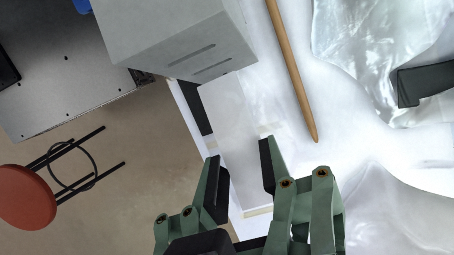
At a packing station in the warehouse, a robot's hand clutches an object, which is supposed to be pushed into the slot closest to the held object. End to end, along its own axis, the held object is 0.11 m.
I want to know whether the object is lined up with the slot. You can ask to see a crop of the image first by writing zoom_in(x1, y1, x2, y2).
zoom_in(90, 10, 300, 220)
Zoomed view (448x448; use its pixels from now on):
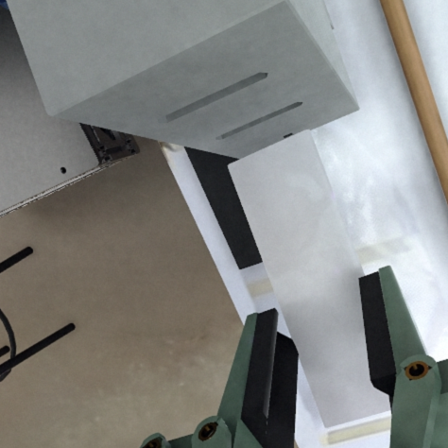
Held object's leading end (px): [267, 147]
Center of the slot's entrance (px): [258, 121]
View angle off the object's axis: 76°
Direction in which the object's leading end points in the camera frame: [-0.35, -0.94, 0.04]
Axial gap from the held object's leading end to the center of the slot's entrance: 11 mm
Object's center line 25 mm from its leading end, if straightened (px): [288, 208]
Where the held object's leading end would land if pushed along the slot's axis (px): [257, 120]
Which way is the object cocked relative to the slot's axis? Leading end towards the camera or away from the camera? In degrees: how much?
3° away
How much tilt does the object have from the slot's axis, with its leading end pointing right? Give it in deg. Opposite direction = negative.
-1
